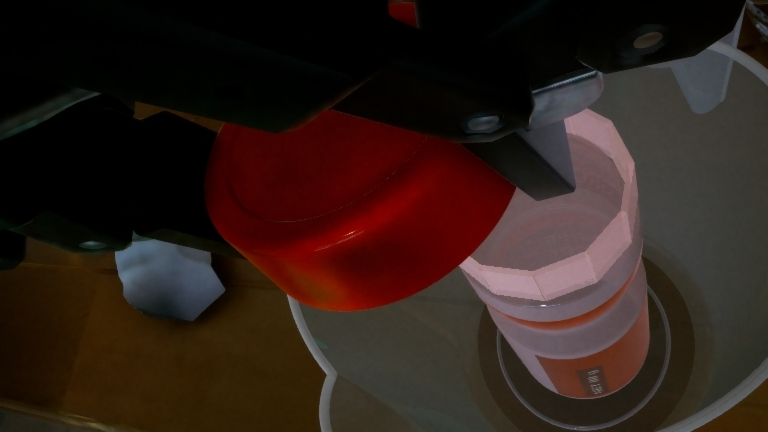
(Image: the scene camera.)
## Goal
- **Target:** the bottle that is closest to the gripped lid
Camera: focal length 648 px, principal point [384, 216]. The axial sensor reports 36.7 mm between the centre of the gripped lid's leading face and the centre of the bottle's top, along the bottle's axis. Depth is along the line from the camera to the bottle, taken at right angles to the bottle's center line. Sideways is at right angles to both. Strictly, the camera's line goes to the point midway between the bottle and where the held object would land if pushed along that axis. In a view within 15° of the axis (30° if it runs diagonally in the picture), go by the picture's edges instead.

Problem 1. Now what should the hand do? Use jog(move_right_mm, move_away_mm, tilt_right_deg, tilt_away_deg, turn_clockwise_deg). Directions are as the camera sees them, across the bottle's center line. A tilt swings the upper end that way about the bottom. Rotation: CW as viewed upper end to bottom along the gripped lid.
jog(25.7, 7.4, 3, -10, 0)
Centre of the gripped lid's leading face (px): [383, 181]
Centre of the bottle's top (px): [525, 180]
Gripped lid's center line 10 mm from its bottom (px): [356, 148]
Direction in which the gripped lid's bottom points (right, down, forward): [0.47, 0.55, 0.69]
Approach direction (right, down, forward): [0.37, 0.44, 0.82]
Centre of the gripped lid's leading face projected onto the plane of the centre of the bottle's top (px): [441, 257]
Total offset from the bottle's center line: 26.7 mm
